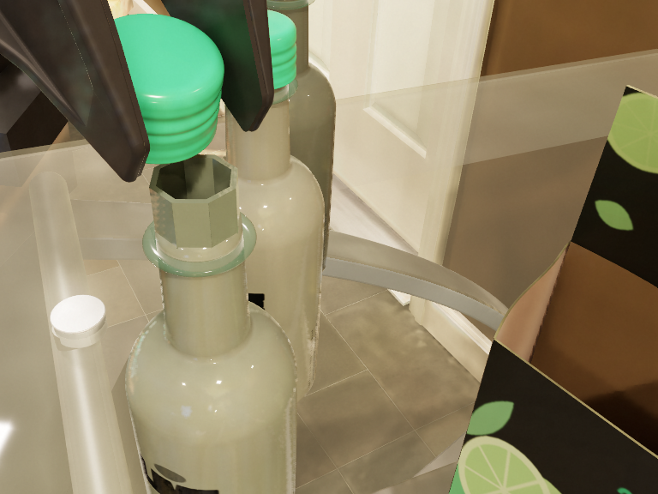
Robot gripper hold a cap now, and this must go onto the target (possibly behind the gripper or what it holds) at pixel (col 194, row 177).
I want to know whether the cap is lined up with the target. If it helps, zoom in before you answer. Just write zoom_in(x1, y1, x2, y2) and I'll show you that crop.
zoom_in(0, 0, 320, 320)
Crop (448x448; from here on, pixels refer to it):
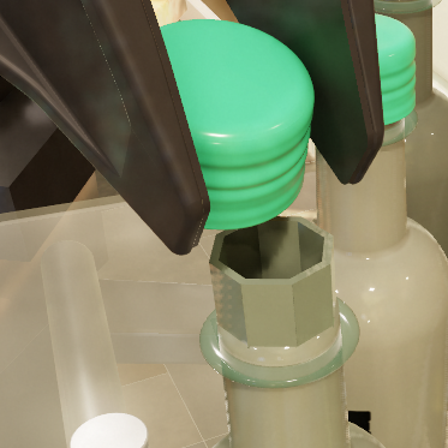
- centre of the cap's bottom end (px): (214, 164)
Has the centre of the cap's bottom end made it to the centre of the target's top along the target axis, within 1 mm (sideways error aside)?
no
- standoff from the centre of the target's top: 18 mm
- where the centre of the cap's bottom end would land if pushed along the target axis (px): (227, 269)
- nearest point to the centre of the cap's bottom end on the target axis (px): (262, 146)
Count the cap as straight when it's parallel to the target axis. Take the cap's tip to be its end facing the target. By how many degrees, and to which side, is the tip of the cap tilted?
8° to the left
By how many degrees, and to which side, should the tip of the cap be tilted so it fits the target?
8° to the right
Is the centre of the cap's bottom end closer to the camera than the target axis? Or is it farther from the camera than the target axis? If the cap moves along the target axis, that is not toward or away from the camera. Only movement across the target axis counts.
closer
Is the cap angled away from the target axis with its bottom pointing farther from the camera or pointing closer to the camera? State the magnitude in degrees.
farther, 14 degrees
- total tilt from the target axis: 16 degrees
